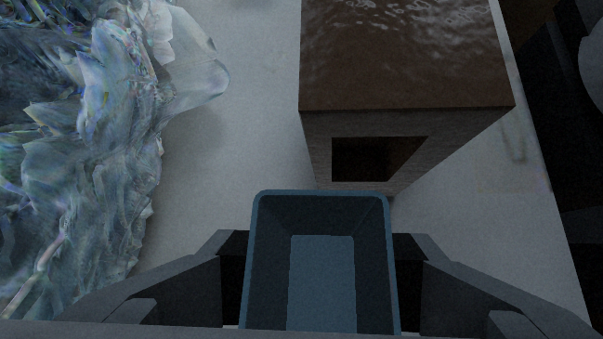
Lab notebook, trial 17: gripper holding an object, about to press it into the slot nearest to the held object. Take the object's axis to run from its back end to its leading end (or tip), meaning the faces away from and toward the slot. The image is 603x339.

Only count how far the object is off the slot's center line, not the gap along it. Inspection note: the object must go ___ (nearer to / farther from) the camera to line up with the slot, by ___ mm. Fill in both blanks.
Farther from, 23.7 mm

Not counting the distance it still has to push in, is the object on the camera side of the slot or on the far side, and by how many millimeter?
On the camera side, 23.7 mm.

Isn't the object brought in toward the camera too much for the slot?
Yes

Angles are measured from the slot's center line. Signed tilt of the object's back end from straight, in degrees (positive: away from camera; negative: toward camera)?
-6°

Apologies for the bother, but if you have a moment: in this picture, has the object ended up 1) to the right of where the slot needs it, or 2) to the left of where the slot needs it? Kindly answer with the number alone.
2
